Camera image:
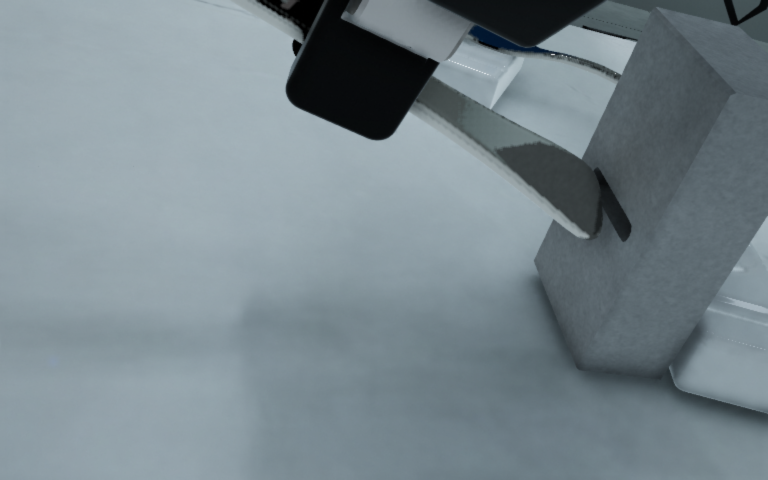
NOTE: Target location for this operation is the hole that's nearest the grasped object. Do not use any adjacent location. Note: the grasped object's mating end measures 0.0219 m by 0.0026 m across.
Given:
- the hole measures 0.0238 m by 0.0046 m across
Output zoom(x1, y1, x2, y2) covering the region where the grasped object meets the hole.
zoom(340, 60, 660, 380)
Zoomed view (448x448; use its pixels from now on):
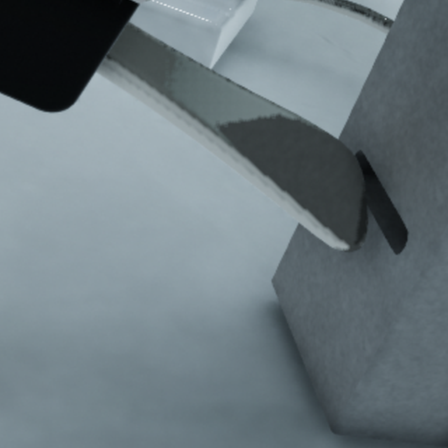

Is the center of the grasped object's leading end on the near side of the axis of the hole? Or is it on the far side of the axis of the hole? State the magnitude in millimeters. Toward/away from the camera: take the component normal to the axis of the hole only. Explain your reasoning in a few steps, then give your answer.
Leading end at (363, 210), hole at (377, 200)
Gap along the axis ≈ 2.7 mm
Pushed straight in, it lands at (379, 213)
Its miss has a component of 4.3 px to the near side
Scale that way ≈ 3.29 px/mm
Offset = 4.3 / 3.29 = 1.3 mm
Answer: near side, 1.3 mm

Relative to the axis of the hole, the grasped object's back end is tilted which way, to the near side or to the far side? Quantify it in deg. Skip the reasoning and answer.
near side, 6 deg

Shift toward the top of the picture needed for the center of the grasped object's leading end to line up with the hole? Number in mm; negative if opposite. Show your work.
Leading end at (363, 210), hole at (377, 200)
Gap along the axis ≈ 2.7 mm
Pushed straight in, it lands at (379, 213)
Its miss has a component of 12.4 px toward the bottom of the picture
Scale that way ≈ 6.64 px/mm
Offset = 12.4 / 6.64 = 1.9 mm
Answer: 1.9

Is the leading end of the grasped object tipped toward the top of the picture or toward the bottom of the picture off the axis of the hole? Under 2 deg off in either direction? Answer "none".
down

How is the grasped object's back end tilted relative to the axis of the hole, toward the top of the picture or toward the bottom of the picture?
up

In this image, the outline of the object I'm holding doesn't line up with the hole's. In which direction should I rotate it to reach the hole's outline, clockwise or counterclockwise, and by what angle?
Counterclockwise, 17°.

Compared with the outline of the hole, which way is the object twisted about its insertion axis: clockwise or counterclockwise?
It's twisted clockwise.
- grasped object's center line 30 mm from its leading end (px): (207, 114)
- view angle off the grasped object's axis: 58 deg
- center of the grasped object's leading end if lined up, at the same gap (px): (361, 197)
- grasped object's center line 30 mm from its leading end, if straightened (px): (177, 179)
